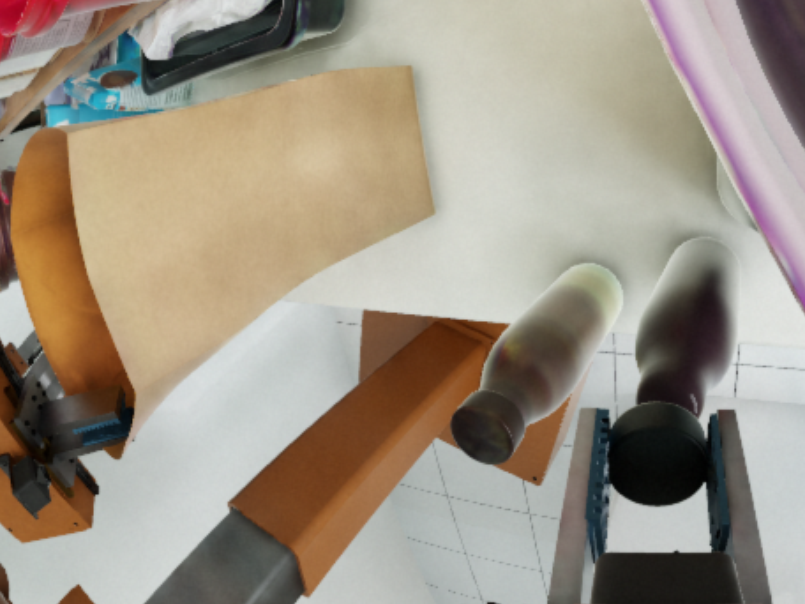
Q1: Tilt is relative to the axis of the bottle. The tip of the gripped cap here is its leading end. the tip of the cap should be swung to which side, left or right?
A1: right
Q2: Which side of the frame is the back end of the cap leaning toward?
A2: Right
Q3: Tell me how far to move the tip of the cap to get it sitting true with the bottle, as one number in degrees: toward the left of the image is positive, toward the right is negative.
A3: -9°
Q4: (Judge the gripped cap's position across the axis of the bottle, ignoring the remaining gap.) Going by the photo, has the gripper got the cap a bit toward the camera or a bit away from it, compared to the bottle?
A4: A bit toward the camera, 7 mm.
